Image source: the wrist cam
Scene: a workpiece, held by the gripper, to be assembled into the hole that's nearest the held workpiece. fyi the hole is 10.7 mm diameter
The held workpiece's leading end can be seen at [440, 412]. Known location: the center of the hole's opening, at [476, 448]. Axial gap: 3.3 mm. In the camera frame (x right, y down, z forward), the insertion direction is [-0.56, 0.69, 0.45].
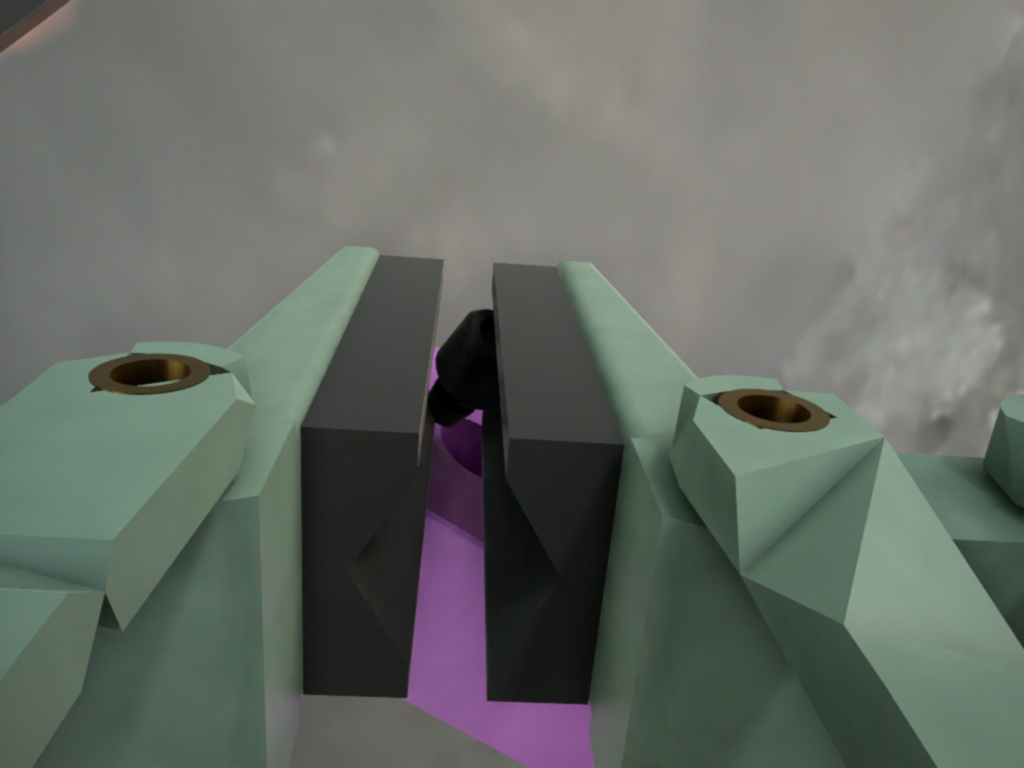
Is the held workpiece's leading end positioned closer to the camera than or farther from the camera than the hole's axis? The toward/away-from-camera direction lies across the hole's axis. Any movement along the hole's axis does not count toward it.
Closer
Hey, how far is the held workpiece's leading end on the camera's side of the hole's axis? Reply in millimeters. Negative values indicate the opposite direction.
3.9
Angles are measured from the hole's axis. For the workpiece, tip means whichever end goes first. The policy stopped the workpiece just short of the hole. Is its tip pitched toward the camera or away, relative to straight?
Its tip is pitched away from the camera.
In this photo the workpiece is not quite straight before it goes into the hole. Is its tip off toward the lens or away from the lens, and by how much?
Away from the lens, 9°
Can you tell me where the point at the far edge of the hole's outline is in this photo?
[488, 430]
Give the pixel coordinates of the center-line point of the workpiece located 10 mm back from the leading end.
[484, 362]
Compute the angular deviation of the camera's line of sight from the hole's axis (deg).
58 deg
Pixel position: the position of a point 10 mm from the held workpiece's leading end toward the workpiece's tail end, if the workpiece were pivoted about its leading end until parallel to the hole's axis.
[485, 354]
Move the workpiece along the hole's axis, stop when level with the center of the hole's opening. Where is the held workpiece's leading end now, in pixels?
[426, 430]
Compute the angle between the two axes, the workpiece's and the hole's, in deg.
10 deg
